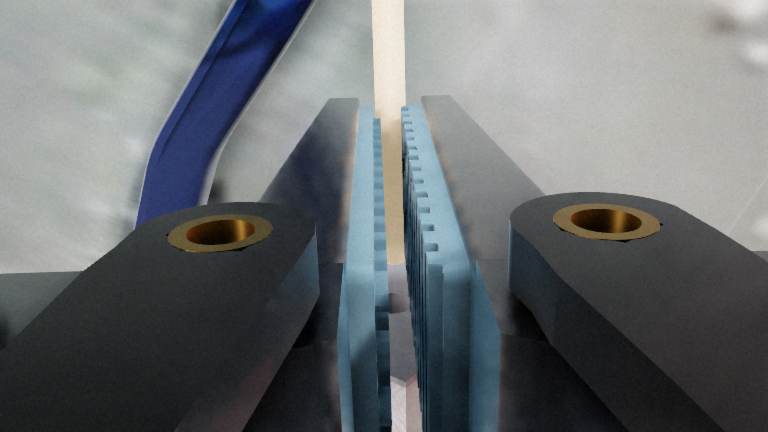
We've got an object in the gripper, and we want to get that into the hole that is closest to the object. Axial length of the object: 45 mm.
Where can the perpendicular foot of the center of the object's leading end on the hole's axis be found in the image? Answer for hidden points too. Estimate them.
(391, 268)

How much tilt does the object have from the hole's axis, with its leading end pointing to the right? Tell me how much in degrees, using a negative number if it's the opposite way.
+1

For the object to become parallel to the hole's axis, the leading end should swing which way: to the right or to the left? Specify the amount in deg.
Left, 1 degree

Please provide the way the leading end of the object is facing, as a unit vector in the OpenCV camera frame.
[0.03, 0.95, 0.30]

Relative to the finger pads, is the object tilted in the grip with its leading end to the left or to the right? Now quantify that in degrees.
0 degrees

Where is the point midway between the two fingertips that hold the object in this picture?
(392, 178)

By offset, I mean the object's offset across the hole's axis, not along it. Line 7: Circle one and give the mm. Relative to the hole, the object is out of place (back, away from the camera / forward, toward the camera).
Back, away from the camera, 2.7 mm

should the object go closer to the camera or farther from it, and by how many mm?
closer to the camera, 2.7 mm

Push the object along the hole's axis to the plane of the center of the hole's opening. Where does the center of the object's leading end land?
(394, 295)

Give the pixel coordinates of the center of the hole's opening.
(392, 303)

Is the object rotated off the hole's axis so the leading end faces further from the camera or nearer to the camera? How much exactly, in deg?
Nearer, 4 degrees

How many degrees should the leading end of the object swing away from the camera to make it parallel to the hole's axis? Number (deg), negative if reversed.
+4

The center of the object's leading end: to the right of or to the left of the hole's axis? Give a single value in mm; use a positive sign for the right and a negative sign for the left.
+0.4

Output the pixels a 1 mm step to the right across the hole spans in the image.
6.4

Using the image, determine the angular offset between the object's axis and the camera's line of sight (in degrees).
69 degrees
